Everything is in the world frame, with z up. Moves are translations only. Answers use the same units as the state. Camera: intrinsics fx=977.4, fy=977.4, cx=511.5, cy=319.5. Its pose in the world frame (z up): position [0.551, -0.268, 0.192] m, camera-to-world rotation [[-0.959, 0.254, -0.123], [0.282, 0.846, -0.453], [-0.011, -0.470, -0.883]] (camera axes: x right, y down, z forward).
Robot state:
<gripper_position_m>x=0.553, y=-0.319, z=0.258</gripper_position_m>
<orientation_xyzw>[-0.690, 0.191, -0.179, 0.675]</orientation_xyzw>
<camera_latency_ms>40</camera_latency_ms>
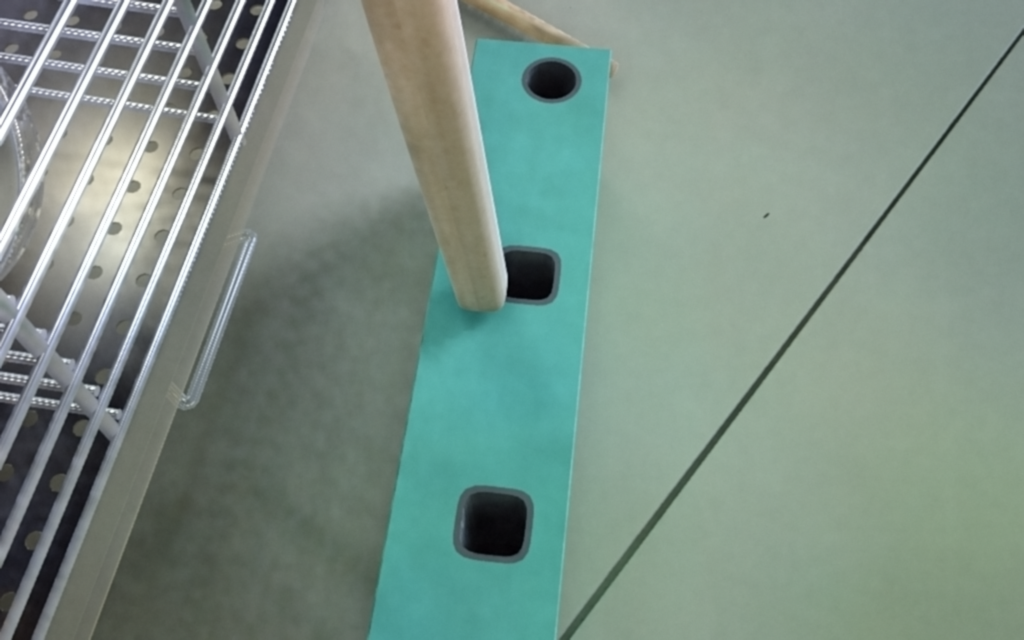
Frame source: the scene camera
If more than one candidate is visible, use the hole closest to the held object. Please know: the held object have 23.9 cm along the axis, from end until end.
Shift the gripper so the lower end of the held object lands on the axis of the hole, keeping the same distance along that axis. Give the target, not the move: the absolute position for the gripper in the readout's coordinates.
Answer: x=0.544, y=-0.321, z=0.258

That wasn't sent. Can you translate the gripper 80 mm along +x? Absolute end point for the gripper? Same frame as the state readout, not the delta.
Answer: x=0.633, y=-0.319, z=0.258
